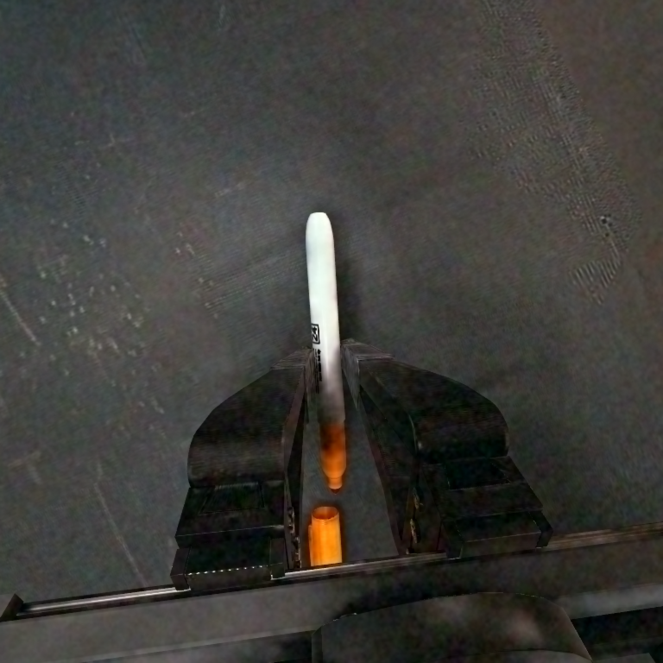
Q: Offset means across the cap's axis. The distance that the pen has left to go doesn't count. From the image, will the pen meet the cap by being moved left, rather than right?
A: Yes
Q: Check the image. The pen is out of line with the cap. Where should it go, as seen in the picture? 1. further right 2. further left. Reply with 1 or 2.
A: 2
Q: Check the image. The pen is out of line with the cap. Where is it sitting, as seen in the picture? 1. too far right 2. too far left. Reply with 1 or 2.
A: 1
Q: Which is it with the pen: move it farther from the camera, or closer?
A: Move it farther from the camera, 7 mm.
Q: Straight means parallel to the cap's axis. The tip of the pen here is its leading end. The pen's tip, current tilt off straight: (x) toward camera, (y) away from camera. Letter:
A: y
